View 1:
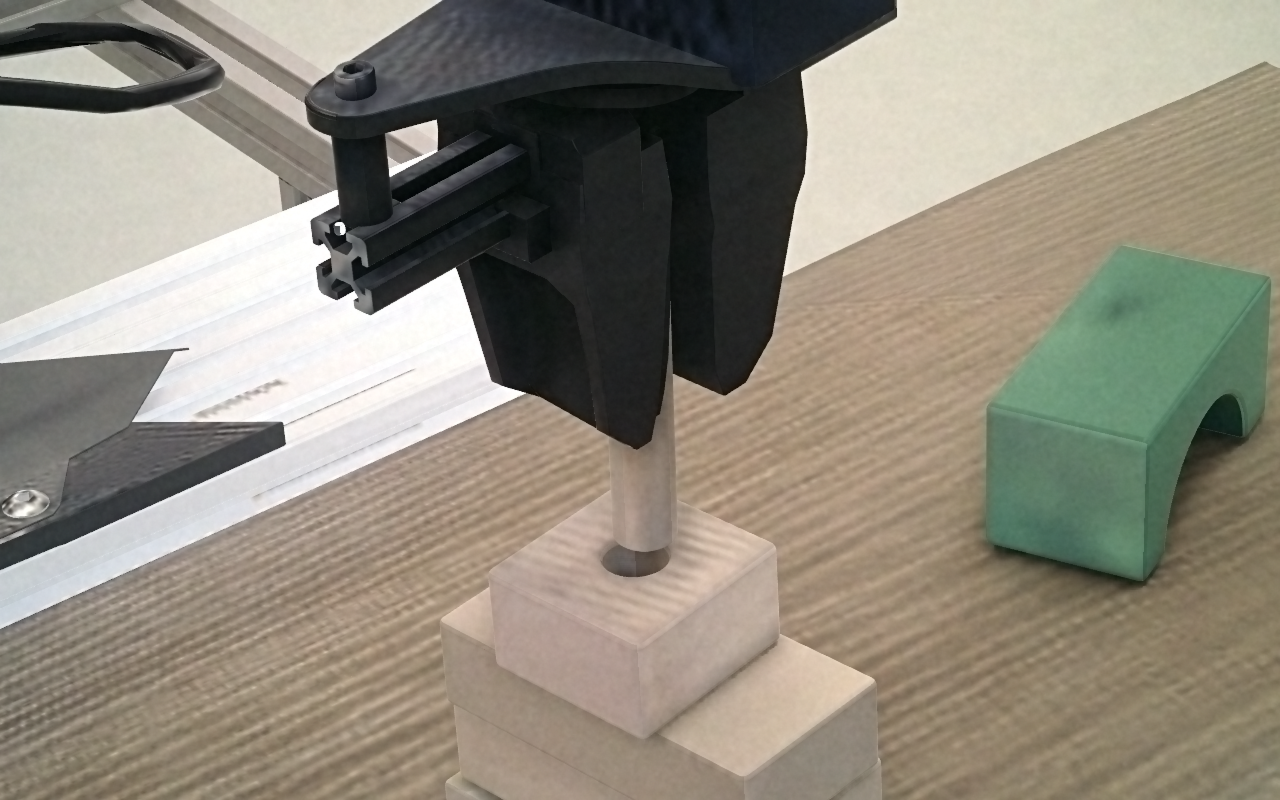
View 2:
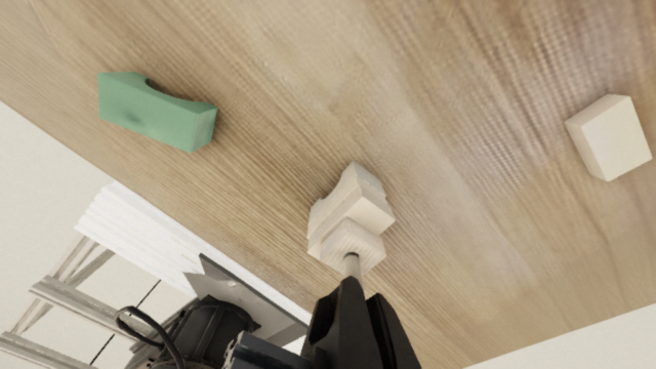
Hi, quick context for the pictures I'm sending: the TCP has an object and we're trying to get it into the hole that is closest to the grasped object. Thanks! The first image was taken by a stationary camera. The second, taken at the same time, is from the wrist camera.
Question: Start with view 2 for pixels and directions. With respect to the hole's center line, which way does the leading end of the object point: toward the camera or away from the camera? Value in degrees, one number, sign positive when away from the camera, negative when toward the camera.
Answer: +1.0

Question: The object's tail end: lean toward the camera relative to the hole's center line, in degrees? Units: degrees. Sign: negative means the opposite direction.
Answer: +1.0

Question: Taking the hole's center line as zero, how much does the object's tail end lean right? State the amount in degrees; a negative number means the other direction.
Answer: +0.9

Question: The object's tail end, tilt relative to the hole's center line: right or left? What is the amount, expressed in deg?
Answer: 0.9° right

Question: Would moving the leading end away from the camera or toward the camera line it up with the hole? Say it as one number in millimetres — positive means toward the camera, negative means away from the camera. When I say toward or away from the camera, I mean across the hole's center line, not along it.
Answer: -2

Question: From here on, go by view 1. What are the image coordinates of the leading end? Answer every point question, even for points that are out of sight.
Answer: [645, 533]

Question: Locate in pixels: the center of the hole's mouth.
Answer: [635, 555]

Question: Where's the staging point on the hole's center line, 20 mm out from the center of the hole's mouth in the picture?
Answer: [628, 436]

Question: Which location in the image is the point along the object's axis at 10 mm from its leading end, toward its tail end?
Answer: [643, 475]

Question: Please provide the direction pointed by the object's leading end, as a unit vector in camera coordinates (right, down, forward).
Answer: [0.03, 0.83, 0.55]

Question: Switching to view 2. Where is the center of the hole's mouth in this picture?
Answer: [351, 258]

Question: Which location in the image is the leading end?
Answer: [351, 260]

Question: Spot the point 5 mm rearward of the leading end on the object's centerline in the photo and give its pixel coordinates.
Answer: [352, 267]

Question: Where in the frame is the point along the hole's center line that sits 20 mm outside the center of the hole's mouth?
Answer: [354, 286]

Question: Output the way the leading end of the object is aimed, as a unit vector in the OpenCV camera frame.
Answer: [0.02, -0.45, 0.89]

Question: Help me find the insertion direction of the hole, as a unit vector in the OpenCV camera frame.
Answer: [0.03, -0.46, 0.89]

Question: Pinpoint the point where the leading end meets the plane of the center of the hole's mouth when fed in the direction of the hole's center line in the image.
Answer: [351, 256]

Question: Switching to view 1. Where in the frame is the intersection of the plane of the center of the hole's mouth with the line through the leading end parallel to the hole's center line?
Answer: [646, 553]

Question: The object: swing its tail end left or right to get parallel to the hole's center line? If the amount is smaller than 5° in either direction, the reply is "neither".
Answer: neither
